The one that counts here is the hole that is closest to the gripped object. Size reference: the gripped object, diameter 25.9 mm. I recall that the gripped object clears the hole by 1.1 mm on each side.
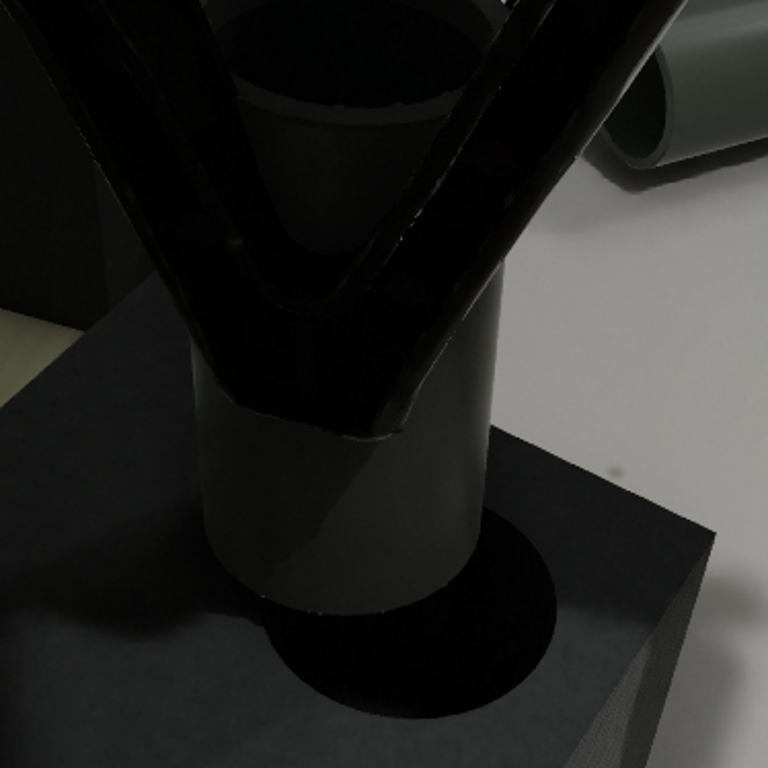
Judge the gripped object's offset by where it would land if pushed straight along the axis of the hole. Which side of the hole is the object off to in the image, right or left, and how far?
Left, 6.7 mm

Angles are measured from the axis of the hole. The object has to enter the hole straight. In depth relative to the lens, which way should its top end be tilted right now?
Toward the lens

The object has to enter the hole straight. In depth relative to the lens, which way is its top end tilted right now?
Away from the lens

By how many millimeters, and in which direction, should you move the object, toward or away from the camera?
6.3 mm toward the camera

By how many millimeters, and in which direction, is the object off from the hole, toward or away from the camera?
6.3 mm away from the camera
